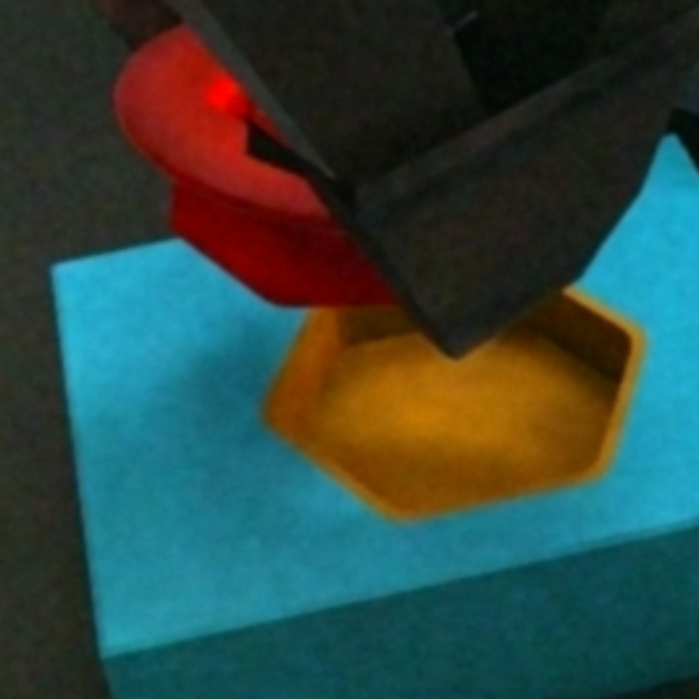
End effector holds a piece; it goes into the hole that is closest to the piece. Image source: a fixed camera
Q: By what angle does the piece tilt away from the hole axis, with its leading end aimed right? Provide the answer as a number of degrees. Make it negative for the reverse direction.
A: -13.3

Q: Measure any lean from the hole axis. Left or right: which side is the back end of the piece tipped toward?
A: Right

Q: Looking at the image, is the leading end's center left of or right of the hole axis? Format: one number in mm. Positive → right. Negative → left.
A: -9.4

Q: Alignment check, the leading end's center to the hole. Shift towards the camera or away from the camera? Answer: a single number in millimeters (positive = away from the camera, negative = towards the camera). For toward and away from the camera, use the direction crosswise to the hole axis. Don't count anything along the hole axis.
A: -0.6

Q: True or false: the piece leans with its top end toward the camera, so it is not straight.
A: False

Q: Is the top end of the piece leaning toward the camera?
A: No

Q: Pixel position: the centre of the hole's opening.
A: (454, 375)

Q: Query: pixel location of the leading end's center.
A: (329, 231)

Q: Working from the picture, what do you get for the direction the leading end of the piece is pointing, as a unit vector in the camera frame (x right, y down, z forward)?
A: [-0.11, 0.79, 0.60]

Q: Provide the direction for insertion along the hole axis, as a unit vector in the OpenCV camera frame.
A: [0.12, 0.71, 0.70]

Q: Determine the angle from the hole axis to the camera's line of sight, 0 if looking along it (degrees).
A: 47.2

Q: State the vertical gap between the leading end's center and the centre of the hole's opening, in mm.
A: 17.5

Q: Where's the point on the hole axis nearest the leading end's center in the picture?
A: (441, 222)
